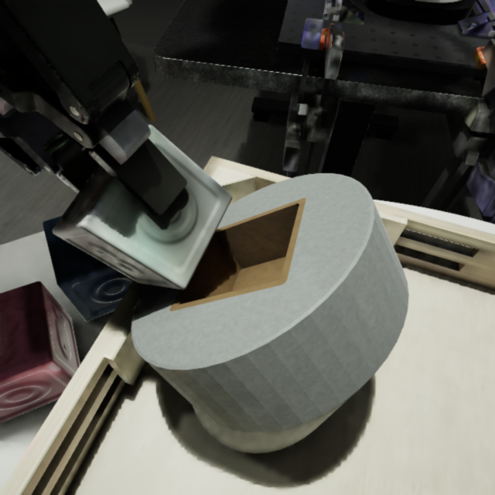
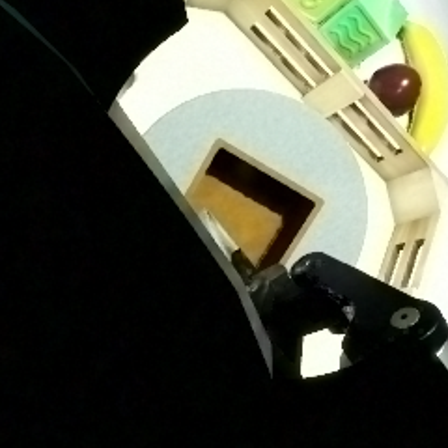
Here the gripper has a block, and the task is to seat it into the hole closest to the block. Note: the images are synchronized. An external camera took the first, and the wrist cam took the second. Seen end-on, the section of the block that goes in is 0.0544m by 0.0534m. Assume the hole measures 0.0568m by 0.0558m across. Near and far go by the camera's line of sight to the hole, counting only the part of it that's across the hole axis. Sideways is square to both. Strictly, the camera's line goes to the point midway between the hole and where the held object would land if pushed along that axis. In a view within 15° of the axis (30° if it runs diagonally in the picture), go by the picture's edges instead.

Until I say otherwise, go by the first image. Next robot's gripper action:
Swing the block's back end 15° right and 5° farther from the camera, pivoting on its leading end. Twist it 24° counterclockwise, as seen from its back end. Shift the block 20.2 mm right and 27.5 mm closer to the camera. Then guide it straight in.
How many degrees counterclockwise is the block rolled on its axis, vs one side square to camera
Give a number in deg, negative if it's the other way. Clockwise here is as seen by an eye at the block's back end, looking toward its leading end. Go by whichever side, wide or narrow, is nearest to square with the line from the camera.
+18
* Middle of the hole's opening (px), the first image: (240, 251)
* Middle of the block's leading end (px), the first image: (184, 242)
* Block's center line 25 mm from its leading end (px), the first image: (147, 216)
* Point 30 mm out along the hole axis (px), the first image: (206, 203)
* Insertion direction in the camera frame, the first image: [0.50, 0.73, 0.46]
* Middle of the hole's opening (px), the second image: (240, 223)
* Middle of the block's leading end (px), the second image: (193, 274)
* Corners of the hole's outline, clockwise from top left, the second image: (219, 146), (316, 203), (259, 293), (165, 242)
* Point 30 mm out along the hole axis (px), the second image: (246, 236)
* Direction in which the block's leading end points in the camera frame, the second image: [-0.13, -0.47, 0.87]
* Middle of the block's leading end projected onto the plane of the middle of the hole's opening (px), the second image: (193, 268)
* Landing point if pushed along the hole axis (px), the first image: (195, 256)
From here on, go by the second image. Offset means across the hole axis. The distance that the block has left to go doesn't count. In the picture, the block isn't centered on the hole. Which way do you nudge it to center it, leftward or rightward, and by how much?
Rightward, 24.1 mm
